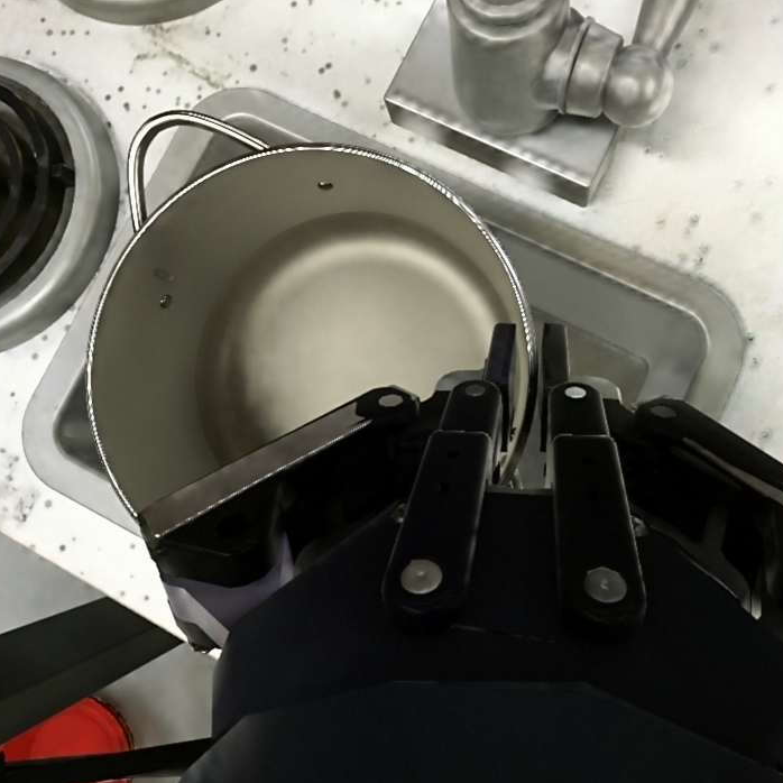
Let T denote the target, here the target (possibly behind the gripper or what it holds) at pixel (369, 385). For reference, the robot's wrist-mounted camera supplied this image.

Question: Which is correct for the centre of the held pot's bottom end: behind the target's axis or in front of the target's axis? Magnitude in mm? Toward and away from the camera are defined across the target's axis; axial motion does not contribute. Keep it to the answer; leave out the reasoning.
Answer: In front, 1 mm
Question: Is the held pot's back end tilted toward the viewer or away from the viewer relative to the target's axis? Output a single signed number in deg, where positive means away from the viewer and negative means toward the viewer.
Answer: -2
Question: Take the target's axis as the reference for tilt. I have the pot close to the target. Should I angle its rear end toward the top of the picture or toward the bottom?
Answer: Top
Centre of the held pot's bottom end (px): [367, 376]
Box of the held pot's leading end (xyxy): [235, 241, 504, 513]
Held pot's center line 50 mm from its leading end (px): [320, 370]
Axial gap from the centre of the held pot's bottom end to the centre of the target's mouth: 8 mm
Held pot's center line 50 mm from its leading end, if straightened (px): [319, 358]
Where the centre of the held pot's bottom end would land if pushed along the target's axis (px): [373, 378]
